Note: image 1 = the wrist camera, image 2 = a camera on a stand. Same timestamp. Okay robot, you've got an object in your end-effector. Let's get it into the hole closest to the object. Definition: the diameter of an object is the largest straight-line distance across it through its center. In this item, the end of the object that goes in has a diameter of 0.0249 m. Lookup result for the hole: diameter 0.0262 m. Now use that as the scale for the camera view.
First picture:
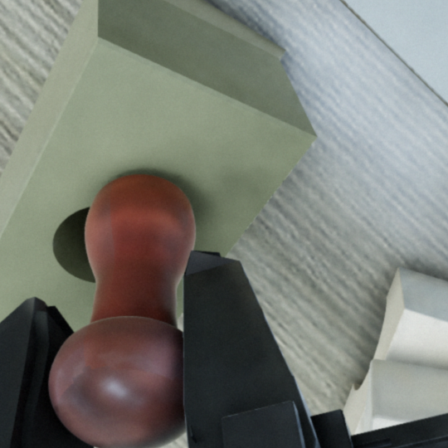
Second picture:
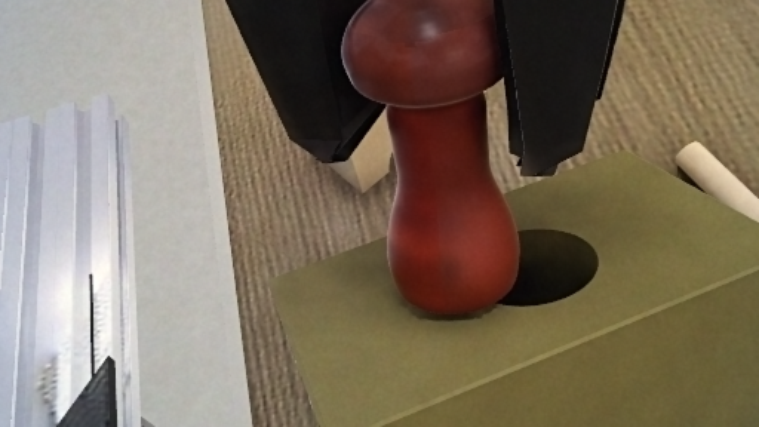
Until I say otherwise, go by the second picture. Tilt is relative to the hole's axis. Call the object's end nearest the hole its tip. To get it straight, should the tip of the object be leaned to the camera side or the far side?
Lean it 3.7° to the camera side.

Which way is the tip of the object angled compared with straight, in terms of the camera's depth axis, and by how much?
Away from the camera, 3.7°

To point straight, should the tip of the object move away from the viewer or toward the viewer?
toward

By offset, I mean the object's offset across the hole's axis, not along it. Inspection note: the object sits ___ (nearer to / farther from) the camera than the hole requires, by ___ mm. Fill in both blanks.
Nearer to, 3.0 mm

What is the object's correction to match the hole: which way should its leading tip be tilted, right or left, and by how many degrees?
Right, 3.9 degrees

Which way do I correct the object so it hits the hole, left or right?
right
